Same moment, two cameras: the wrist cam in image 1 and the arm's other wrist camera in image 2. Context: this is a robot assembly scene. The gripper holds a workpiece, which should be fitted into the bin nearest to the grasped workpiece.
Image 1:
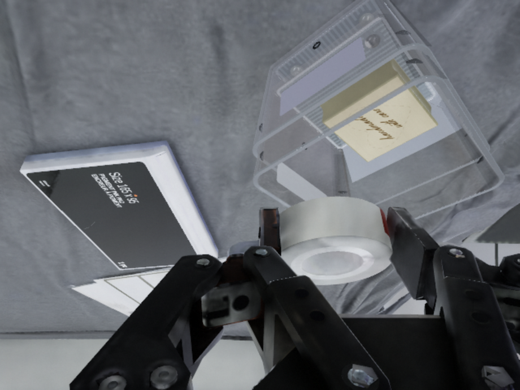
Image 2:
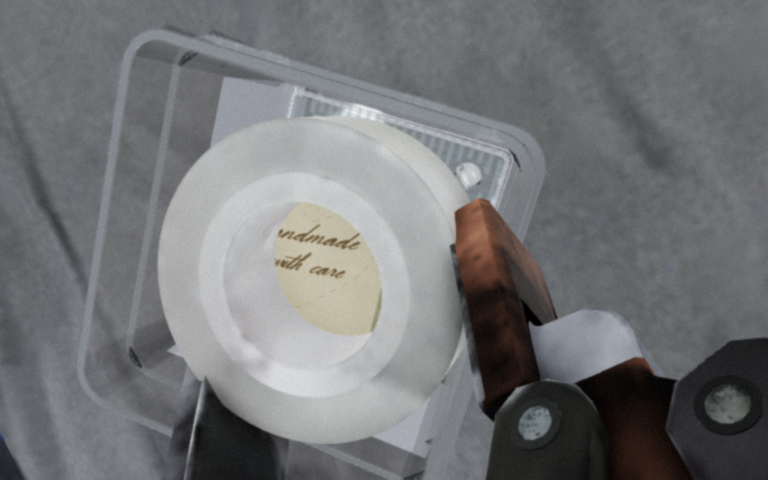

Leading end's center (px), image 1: (327, 226)
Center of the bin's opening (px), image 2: (274, 287)
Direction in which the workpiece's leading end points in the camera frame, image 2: [0.31, -0.17, 0.94]
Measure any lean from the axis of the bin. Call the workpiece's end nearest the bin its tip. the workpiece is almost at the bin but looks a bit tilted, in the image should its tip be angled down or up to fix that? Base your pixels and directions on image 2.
its tip should be angled up.
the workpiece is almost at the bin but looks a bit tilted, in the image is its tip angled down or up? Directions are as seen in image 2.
its tip is angled down.
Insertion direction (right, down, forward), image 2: [0.30, -0.21, 0.93]
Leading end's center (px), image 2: (342, 263)
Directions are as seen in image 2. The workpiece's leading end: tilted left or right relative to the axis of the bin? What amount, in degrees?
1° right
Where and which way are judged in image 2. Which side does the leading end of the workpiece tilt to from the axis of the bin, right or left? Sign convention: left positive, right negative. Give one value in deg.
-1
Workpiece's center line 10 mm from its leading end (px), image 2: (321, 275)
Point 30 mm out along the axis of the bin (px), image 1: (392, 232)
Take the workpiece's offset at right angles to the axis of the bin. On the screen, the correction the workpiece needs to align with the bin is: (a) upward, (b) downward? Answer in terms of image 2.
(b) downward
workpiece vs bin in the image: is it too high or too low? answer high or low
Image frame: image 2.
high
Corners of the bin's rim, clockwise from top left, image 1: (250, 180), (431, 74), (503, 183), (349, 243)
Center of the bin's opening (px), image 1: (379, 182)
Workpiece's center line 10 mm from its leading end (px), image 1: (329, 245)
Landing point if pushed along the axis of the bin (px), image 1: (320, 180)
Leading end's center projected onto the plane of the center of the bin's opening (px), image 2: (387, 233)
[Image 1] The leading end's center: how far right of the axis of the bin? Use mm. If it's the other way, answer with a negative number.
-28.9
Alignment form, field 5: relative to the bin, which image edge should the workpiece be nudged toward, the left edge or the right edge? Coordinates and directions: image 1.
Right edge
